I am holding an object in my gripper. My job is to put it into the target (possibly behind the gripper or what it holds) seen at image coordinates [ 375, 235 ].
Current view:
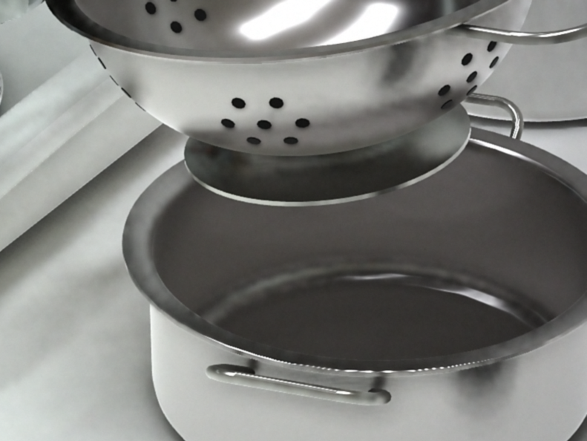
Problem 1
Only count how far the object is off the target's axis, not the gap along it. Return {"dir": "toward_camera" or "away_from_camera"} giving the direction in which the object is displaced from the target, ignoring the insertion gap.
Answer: {"dir": "away_from_camera"}
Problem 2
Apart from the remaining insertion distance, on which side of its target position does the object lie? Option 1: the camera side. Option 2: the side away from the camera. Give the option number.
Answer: 2
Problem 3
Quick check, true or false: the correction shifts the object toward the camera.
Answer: True
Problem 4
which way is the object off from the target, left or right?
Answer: left
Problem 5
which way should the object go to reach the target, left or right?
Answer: right
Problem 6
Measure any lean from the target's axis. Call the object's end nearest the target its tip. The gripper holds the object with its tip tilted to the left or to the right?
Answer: The tip is tilted to the right.
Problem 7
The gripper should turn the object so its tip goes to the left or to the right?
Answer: So the tip goes to the left.
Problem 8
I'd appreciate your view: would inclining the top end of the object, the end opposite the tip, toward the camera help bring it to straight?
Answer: Yes
